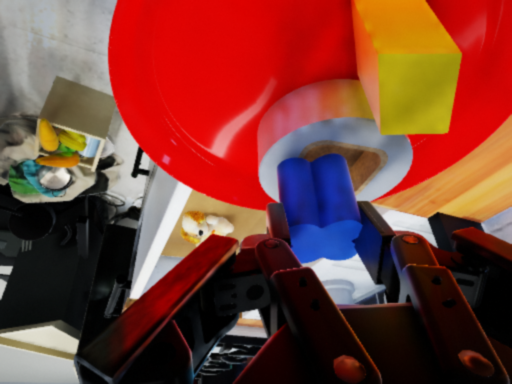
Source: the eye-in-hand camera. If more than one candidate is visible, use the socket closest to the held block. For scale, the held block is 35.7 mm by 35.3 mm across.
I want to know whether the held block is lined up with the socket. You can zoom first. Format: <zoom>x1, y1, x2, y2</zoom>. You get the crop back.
<zoom>210, 90, 440, 320</zoom>
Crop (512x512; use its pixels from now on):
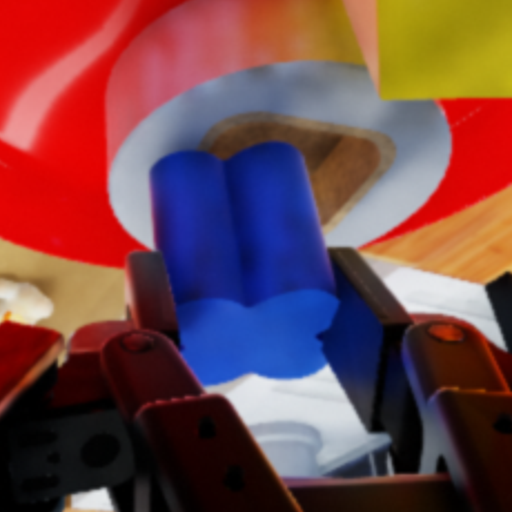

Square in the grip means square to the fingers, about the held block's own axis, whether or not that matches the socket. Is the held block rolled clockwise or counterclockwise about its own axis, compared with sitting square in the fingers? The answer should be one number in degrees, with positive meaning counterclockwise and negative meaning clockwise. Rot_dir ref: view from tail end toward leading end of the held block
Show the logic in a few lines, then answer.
Across its leading end, its midline runs from (150, 205) to (301, 191)
Square in the fingers, that would run from (150, 200) to (300, 196)
So it's rolled about 6° counterclockwise
Answer: 6

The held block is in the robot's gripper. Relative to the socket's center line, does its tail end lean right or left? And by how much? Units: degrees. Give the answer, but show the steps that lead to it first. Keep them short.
Leading end at (225, 198)
30 mm back along its center line: (243, 304)
If it were straight, that would be at (240, 310)
The difference has a component of 3.9 px right
At about 4.73 px/mm, that's 3.9 / 4.73 = 0.8 mm
Its tail end leans asin(0.8 / 30) = 2° that way, so its leading end points left
Answer: 2° right

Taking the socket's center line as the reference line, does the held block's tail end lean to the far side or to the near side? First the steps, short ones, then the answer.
Leading end at (225, 198)
30 mm back along its center line: (243, 304)
If it were straight, that would be at (240, 310)
The difference has a component of 5.2 px to the near side
At about 2.22 px/mm, that's 5.2 / 2.22 = 2.3 mm
Its tail end leans asin(2.3 / 30) = 4° that way, so its leading end points to the far side
Answer: Near side

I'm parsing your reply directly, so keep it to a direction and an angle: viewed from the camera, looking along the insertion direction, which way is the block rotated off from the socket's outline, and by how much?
counterclockwise 22°

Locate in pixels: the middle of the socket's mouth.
(275, 185)

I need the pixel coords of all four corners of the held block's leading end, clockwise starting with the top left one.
(145, 152), (307, 136), (295, 237), (155, 250)

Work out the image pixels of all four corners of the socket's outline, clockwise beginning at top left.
(230, 114), (398, 144), (311, 242), (166, 220)

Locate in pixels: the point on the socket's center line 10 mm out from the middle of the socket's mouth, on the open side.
(281, 220)

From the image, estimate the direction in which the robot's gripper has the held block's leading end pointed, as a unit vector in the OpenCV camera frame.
[-0.03, -0.78, 0.63]

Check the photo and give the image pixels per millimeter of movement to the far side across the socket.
2.5

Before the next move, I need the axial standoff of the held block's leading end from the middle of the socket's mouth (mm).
1.8

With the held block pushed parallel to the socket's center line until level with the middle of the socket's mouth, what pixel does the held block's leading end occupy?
(224, 192)
